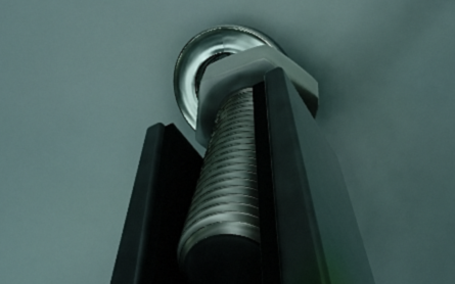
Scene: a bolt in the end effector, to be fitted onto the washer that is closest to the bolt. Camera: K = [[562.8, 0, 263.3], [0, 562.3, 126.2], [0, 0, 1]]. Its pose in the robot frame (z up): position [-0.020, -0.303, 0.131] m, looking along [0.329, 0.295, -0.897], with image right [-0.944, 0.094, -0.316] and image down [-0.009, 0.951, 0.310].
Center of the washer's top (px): (230, 90)
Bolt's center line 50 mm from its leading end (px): (240, 213)
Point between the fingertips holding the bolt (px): (245, 145)
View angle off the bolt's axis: 25.6 degrees
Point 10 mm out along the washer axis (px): (216, 99)
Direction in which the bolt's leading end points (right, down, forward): [0.06, -0.47, 0.88]
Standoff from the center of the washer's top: 5.1 mm
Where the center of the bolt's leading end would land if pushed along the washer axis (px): (264, 96)
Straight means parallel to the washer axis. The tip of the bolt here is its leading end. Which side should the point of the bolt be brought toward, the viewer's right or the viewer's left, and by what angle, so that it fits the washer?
The viewer's right, 14.6°
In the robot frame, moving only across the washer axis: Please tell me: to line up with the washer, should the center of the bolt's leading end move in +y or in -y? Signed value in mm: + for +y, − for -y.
-1.8
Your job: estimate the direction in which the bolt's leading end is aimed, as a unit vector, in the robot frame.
[0.24, -0.18, -0.96]
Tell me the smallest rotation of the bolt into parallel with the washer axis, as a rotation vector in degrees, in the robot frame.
[10, 14, 0]
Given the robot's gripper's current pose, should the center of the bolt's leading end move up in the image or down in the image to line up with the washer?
Up
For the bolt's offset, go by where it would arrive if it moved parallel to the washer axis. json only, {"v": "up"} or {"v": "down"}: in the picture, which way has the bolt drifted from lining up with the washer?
{"v": "down"}
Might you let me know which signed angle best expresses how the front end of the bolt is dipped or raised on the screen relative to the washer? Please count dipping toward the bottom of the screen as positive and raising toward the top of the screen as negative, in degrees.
-8.8°
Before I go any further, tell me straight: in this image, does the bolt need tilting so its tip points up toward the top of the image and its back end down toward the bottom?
No
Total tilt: 17.2 degrees
